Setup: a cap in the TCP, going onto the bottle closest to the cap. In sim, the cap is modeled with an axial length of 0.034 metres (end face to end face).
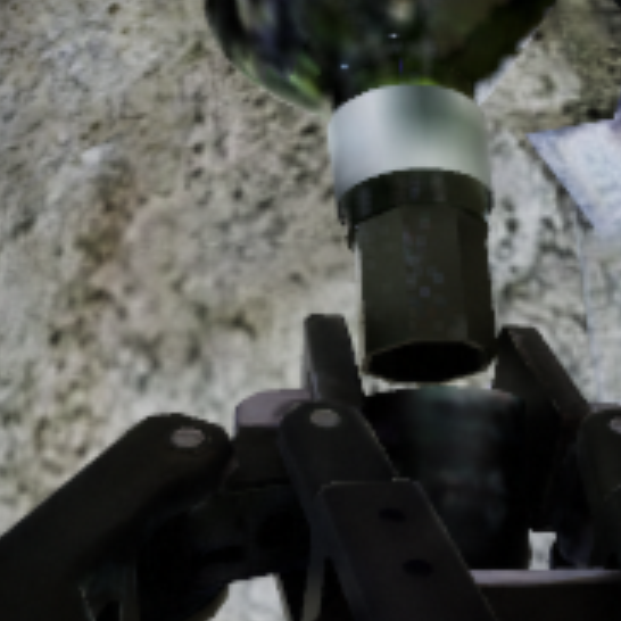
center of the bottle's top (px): x=428, y=363
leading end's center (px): x=434, y=410
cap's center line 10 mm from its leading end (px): x=436, y=468
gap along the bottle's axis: 11.1 mm
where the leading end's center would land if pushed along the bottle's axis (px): x=430, y=348
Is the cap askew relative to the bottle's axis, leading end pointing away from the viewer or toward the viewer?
toward
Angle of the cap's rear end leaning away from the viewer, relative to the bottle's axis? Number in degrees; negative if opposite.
+3
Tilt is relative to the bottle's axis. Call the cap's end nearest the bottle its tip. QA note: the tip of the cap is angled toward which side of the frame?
Right
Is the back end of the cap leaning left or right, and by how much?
Left, 2°
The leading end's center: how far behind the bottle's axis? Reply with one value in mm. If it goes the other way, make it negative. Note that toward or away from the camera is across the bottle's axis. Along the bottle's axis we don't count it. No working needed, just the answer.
-7.6
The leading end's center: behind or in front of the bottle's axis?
in front
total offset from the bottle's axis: 7.6 mm
